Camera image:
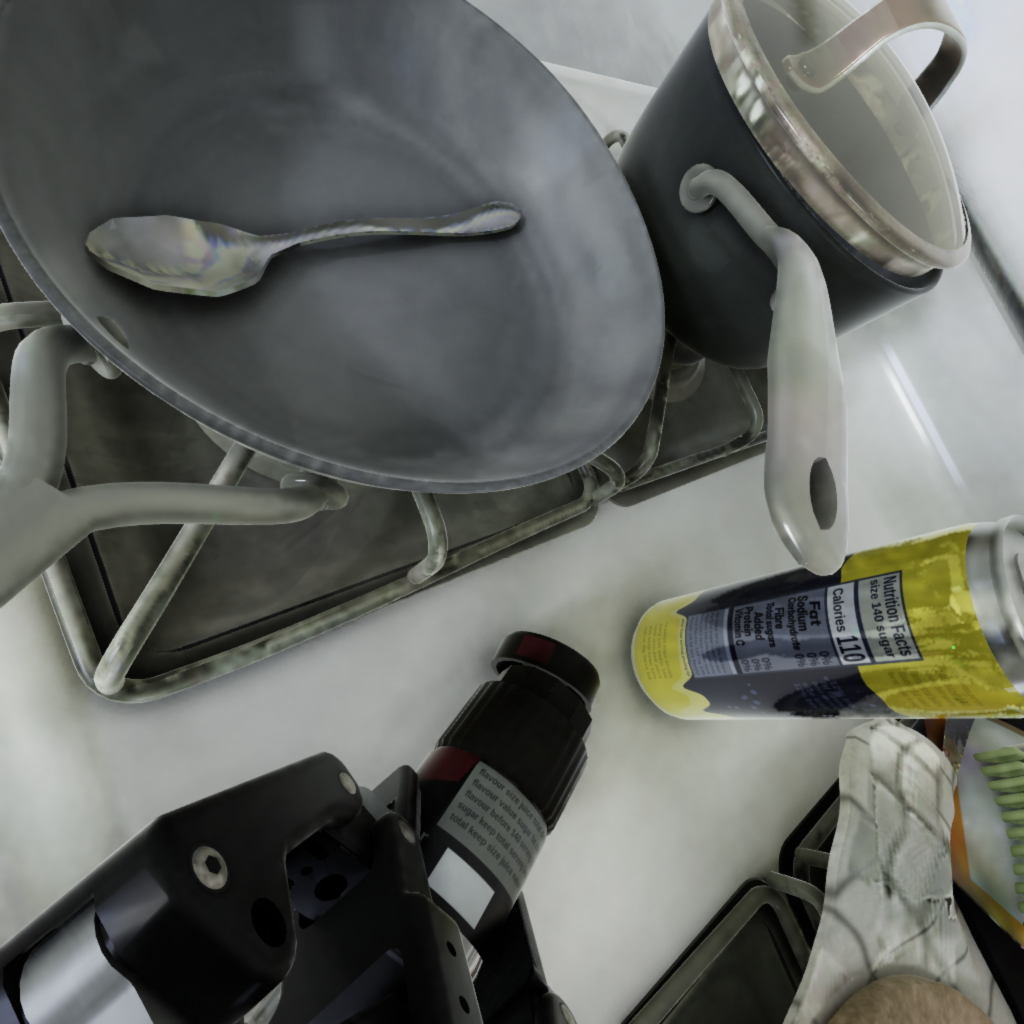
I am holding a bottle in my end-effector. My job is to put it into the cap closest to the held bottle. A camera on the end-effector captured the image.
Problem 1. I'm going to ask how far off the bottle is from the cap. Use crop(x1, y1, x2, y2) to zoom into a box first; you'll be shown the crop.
crop(350, 570, 760, 980)
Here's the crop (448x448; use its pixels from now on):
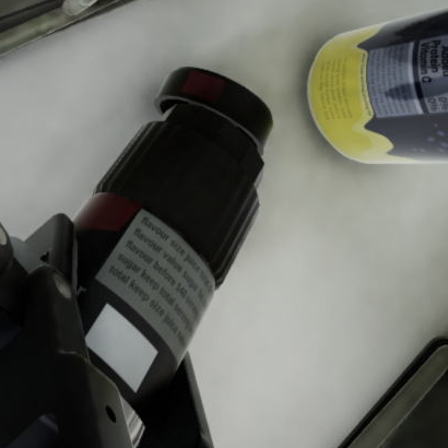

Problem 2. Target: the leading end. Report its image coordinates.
(213, 144)

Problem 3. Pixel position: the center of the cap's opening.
(207, 128)

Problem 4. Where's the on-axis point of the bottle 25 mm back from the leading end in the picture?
(170, 212)

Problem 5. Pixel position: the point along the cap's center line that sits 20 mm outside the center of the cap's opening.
(183, 182)

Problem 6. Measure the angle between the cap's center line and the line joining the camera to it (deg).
73

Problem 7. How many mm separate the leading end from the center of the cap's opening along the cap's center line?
9.9 mm

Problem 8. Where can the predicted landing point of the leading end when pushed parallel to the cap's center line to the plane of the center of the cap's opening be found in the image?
(225, 116)

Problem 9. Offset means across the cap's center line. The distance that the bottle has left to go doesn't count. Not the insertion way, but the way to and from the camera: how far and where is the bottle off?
19.3 mm too close to the camera

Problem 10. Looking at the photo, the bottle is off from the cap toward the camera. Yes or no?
Yes

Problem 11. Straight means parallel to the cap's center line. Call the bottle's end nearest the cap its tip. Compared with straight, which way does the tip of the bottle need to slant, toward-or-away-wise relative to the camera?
Toward the camera

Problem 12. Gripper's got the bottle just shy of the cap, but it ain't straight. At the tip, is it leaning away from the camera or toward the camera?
Away

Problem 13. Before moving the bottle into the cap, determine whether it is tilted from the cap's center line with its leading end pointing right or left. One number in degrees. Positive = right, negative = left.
8

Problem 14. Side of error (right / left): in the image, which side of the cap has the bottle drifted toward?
Right

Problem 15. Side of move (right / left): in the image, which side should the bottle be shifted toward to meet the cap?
Left
